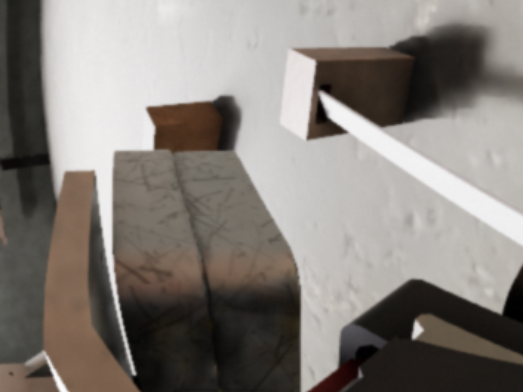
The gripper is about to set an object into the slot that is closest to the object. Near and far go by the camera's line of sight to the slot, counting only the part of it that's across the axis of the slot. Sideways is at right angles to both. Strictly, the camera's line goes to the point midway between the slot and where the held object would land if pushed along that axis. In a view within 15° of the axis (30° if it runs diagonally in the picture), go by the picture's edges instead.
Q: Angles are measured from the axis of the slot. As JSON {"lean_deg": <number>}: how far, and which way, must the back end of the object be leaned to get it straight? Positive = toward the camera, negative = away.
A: {"lean_deg": -10}

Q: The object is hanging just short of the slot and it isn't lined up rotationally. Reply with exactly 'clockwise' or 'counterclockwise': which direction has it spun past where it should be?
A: counterclockwise
